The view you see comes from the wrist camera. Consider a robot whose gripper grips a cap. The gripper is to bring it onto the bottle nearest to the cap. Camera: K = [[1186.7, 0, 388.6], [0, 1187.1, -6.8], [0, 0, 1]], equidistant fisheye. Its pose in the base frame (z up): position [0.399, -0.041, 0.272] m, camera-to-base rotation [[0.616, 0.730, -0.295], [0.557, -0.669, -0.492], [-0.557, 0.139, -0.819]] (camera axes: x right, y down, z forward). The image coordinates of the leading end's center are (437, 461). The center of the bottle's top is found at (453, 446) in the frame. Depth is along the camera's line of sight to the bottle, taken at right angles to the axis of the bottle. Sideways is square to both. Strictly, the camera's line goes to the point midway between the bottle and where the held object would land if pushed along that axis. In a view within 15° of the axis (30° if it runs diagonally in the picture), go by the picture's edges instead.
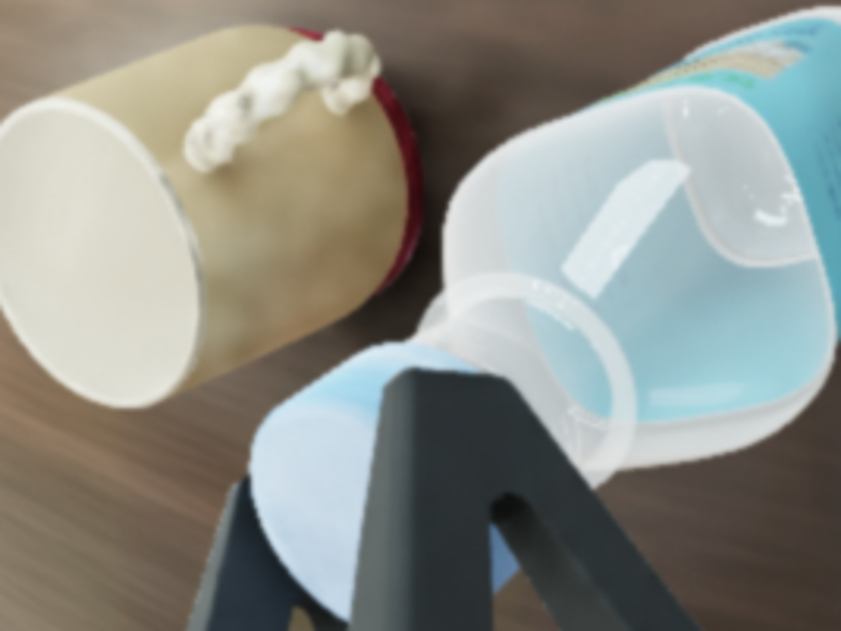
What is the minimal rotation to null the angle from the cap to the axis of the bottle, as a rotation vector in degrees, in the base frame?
[-4, 0, 0]

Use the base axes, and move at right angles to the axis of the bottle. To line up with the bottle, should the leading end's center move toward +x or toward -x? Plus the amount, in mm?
0 mm

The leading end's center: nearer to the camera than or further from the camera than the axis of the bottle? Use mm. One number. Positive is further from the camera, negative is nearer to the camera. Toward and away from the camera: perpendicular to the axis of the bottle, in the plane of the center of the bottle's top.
-1

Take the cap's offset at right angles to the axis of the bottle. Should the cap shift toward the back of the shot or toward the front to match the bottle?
Toward the back

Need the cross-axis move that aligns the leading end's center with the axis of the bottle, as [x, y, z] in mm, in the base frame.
[-0.1, -0.8, 0.0]

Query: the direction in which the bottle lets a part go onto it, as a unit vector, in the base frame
[0.00, 0.00, -1.00]

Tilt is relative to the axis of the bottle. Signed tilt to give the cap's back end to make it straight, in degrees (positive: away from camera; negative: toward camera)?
-4°

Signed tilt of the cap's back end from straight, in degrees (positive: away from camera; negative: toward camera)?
+4°

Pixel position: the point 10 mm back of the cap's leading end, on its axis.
(384, 504)

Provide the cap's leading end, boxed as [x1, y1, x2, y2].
[330, 340, 554, 573]

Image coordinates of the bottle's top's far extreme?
(392, 497)

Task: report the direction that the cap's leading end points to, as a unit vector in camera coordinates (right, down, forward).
[0.59, -0.18, 0.79]

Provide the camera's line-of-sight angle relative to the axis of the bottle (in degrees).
43

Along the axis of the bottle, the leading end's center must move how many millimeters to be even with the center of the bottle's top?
5 mm

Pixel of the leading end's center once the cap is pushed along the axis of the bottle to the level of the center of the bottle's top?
(458, 443)
